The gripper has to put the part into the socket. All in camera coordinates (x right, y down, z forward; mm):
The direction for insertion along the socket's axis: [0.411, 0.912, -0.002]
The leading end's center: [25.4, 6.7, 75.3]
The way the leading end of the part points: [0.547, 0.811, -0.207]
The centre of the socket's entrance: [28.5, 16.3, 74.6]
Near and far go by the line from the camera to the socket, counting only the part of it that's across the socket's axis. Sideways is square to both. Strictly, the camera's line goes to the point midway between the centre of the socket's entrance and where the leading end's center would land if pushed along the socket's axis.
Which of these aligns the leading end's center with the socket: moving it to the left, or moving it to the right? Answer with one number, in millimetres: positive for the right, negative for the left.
-0.9
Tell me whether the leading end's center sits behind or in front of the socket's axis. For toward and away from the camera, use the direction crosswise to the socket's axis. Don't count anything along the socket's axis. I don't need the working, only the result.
behind
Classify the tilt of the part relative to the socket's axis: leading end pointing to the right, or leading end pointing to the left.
right
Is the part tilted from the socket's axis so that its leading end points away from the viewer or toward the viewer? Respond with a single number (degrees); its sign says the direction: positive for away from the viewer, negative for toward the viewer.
-9
